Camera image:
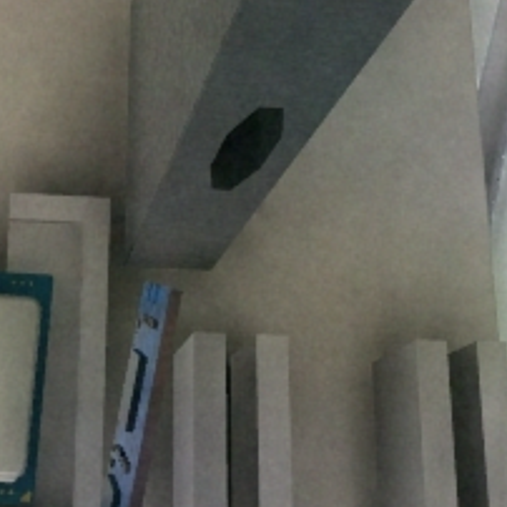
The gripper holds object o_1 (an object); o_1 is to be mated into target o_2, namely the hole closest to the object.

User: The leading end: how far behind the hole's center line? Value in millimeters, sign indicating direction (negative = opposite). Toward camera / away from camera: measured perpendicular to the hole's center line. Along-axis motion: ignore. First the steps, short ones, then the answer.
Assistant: Leading end at [161, 285], hole at [244, 152]
Gap along the axis ≈ 19.5 mm
Pushed straight in, it lands at [163, 129]
Its miss has a component of 23.1 px toward the viewer
Scale that way ≈ 2.59 px/mm
Offset = 23.1 / 2.59 = 8.9 mm
Answer: -8.9
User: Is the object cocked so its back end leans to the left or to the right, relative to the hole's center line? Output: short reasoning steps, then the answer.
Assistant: Leading end at [161, 285]
20 mm back along its center line: [128, 458]
If it were straight, that would be at [159, 462]
The difference has a component of 32.2 px to the left
At about 8.82 px/mm, that's 32.2 / 8.82 = 3.7 mm
Its back end leans asin(3.7 / 20) = 11° that way, so its leading end points to the right
Answer: Left
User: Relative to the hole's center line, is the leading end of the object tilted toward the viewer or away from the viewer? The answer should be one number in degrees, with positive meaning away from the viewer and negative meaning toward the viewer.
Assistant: -12
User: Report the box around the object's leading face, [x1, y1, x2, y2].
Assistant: [144, 281, 182, 291]
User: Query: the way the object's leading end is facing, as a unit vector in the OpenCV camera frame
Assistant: [0.19, -0.97, 0.13]
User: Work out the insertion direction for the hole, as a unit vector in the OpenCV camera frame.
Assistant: [0.01, -0.94, 0.35]
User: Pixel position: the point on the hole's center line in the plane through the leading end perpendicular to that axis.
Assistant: [245, 301]
